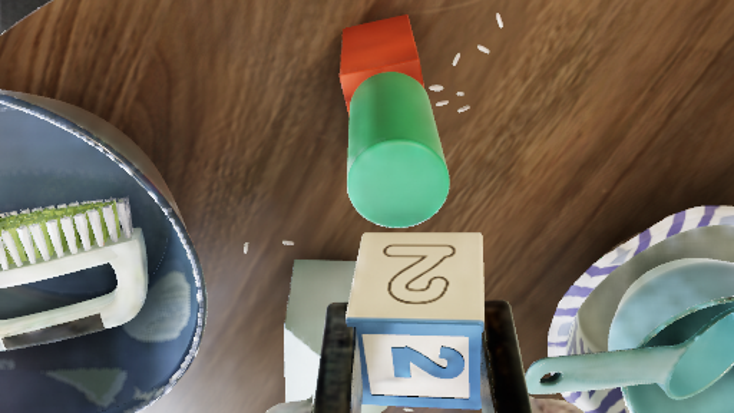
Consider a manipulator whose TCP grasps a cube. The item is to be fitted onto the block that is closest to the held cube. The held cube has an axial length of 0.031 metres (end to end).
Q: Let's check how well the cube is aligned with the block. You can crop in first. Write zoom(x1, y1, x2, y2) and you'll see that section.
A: zoom(230, 43, 600, 413)
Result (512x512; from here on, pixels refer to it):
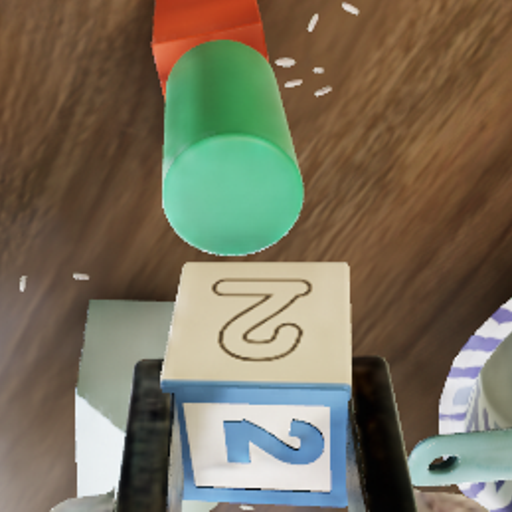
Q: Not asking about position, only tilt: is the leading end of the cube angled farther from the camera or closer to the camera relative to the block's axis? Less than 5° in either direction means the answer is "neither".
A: closer
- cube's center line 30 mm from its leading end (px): (259, 444)
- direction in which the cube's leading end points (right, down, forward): [0.12, -0.61, 0.78]
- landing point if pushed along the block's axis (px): (261, 265)
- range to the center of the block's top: 18.4 cm
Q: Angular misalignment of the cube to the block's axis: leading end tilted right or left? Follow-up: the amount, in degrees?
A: right, 9°
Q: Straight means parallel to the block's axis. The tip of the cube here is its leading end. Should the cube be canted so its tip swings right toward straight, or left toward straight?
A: Left
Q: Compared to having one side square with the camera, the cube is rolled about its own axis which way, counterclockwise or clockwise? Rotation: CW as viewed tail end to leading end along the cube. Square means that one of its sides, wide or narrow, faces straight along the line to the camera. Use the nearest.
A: counterclockwise
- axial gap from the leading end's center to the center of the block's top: 19.6 mm
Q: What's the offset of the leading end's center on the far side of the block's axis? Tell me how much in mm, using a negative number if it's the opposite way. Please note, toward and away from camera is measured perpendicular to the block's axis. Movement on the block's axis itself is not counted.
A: 16.8
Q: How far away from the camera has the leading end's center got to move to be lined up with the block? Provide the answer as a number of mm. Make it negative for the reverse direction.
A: -16.8
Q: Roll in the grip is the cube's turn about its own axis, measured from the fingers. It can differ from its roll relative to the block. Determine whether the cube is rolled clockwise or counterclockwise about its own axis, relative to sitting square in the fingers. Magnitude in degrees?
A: counterclockwise, 2°
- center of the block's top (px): (233, 199)
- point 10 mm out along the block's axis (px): (235, 224)
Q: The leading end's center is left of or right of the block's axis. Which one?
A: right
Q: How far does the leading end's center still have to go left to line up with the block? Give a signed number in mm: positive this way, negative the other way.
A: 4.0
